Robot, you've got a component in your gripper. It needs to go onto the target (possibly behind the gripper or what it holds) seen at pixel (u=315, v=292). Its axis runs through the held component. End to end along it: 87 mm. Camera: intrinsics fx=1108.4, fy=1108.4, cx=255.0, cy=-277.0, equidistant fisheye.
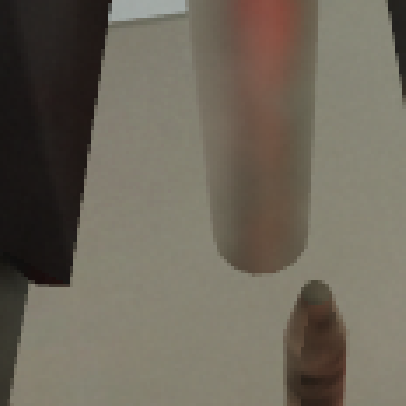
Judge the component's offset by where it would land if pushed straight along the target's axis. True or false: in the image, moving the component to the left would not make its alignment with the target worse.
False
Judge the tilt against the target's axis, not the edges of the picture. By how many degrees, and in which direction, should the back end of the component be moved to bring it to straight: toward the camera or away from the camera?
8°, away from the camera
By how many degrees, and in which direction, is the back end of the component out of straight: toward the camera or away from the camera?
8°, toward the camera
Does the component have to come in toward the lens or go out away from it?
in
